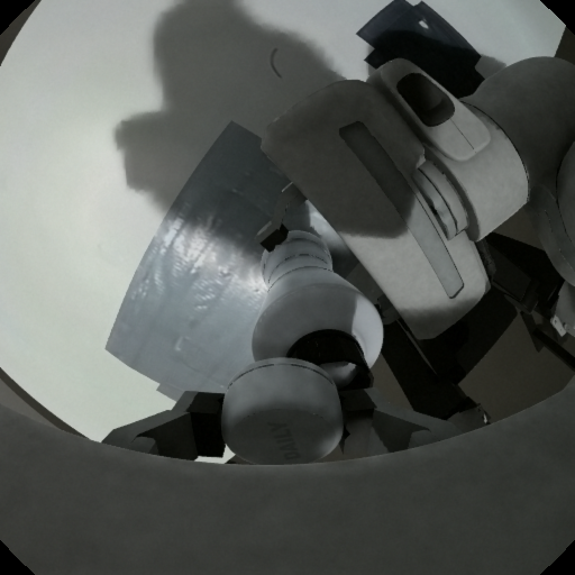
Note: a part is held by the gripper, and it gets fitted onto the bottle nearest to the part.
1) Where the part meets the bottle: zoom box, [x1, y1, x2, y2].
[100, 225, 450, 575]
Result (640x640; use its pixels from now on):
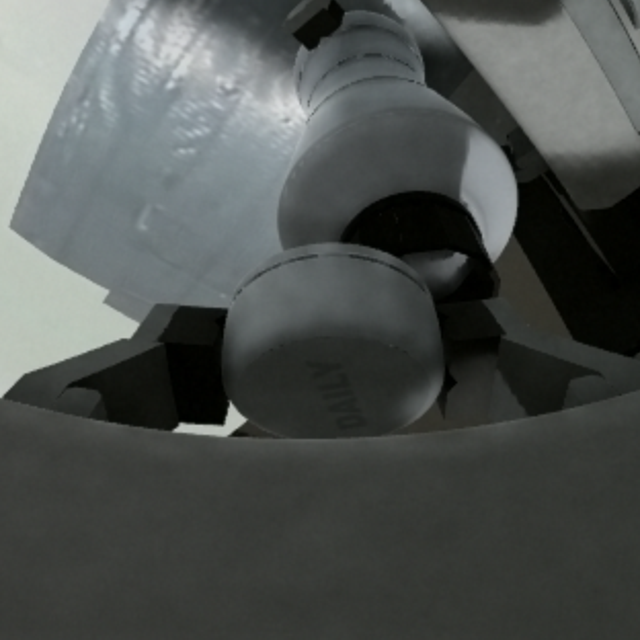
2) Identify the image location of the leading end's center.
(331, 321)
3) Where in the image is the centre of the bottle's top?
(424, 306)
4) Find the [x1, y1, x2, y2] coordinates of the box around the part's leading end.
[229, 241, 432, 380]
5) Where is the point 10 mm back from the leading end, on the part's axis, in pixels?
(332, 359)
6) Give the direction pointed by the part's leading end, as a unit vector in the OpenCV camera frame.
[-0.04, -0.37, 0.93]
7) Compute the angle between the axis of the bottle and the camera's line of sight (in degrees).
47
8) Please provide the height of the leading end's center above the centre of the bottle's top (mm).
5.9
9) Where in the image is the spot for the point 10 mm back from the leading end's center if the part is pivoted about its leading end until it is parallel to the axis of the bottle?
(333, 359)
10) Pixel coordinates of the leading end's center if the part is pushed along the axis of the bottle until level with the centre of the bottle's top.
(330, 300)
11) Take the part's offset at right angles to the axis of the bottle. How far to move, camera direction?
6.3 mm away from the camera.
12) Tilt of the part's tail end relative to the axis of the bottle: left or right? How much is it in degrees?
1° left
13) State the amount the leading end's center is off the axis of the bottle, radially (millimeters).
20.2
